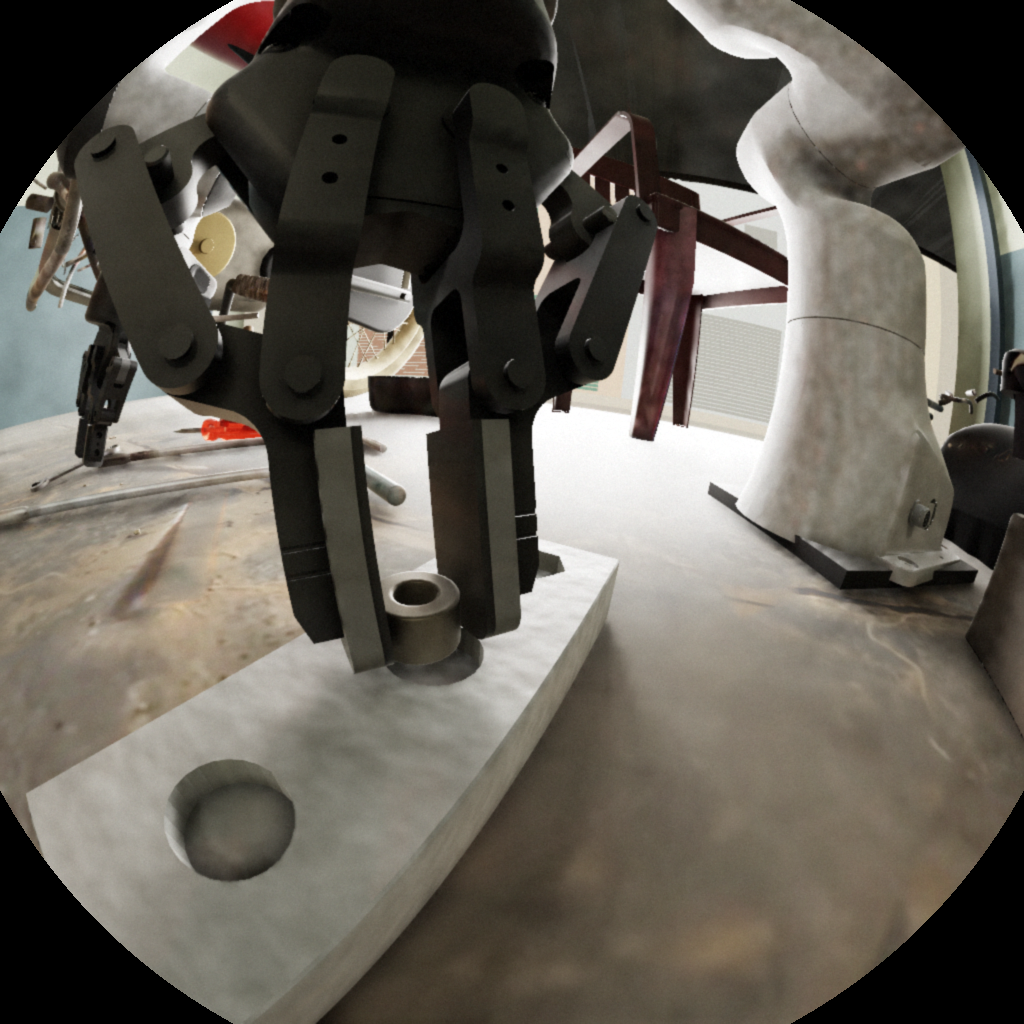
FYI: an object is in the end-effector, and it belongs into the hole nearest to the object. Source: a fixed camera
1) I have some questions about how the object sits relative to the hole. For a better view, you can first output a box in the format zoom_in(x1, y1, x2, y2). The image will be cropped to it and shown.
zoom_in(280, 500, 540, 760)
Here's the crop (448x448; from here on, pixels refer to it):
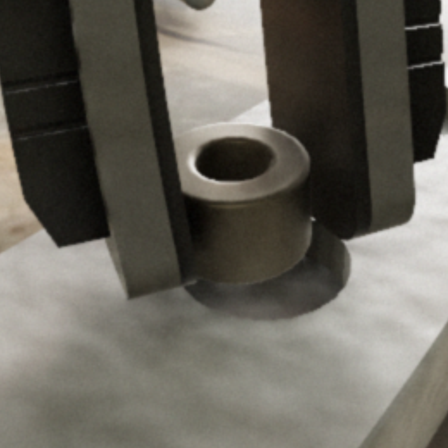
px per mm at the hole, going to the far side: 5.4
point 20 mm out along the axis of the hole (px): (262, 106)
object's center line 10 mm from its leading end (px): (232, 164)

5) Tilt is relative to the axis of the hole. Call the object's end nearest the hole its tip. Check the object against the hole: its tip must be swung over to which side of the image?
Left

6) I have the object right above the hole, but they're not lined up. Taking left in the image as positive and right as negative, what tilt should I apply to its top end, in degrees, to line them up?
-2°
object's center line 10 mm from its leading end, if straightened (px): (235, 162)
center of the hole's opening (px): (263, 259)
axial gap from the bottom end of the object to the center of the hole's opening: 2.9 mm
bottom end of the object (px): (237, 237)
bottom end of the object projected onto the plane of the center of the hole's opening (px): (238, 256)
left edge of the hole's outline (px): (174, 259)
